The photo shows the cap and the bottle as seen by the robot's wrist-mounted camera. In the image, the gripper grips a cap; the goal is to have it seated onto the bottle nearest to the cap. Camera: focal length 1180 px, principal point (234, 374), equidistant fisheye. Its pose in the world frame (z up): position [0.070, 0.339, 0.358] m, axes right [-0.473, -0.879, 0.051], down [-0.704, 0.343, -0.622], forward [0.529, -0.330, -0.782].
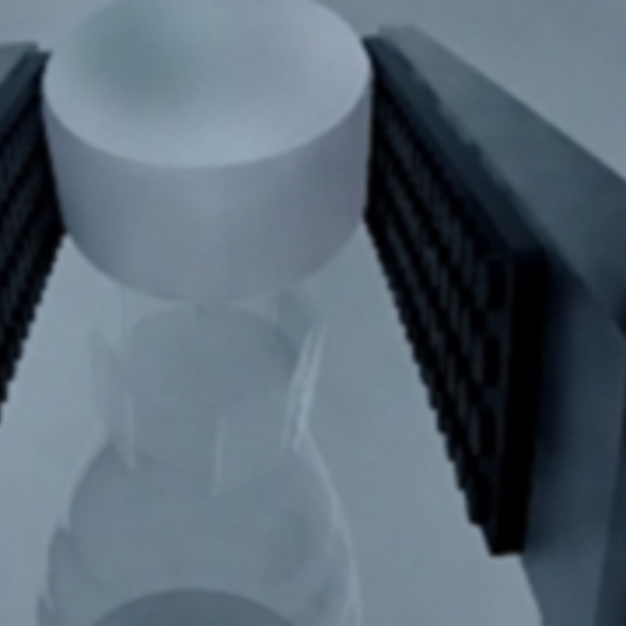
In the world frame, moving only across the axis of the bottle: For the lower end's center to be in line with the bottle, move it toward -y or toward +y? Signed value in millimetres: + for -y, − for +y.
-2.0
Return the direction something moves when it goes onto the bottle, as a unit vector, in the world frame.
[0.00, 0.00, -1.00]
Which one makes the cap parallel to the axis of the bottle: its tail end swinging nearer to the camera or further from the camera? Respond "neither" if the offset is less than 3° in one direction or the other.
neither
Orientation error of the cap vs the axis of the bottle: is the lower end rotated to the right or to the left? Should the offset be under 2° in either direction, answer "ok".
right
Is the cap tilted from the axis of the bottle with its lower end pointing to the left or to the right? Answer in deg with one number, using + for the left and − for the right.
-5
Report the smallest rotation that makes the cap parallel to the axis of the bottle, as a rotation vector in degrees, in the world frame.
[3, -4, 0]
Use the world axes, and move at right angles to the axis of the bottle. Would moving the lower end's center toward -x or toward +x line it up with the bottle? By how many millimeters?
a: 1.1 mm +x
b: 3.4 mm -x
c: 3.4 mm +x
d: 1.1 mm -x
b
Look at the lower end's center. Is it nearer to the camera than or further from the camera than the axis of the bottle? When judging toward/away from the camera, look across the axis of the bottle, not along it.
further
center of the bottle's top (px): (206, 325)
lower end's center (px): (213, 201)
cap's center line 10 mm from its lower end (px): (209, 130)
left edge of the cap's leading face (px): (65, 204)
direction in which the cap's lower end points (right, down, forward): [0.03, 0.64, 0.76]
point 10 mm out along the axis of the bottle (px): (209, 266)
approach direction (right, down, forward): [-0.05, 0.62, 0.78]
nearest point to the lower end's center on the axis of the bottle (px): (211, 227)
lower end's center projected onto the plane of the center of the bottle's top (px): (208, 300)
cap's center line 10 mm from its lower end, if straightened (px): (217, 131)
